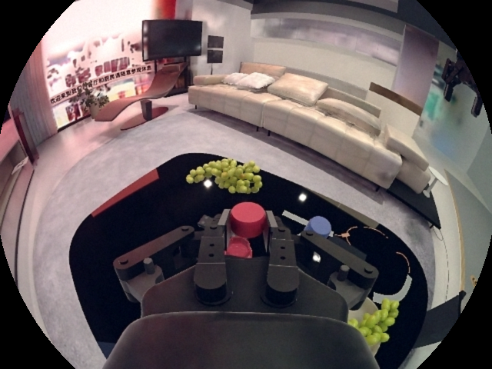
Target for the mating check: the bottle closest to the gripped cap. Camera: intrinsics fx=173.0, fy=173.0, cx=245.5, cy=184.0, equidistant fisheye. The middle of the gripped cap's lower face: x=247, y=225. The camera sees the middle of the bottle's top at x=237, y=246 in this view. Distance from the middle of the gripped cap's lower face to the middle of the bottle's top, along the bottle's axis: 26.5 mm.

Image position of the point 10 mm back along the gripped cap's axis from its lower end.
x=247, y=217

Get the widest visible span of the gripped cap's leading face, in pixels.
34

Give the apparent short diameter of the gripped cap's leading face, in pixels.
23

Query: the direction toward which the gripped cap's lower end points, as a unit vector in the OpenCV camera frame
[-0.02, 0.87, 0.50]

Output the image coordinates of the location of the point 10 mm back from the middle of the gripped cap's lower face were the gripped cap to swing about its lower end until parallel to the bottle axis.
x=248, y=218

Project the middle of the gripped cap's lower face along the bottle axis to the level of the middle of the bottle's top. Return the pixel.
x=245, y=240

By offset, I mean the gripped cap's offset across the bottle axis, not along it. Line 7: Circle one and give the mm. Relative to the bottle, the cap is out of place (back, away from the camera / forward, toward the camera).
Back, away from the camera, 8 mm

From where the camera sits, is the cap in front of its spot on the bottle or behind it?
behind

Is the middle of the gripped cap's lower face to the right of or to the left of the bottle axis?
Right

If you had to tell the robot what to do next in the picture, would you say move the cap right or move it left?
I'd say move it left.

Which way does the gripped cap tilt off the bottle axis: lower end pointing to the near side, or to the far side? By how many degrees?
11° to the near side
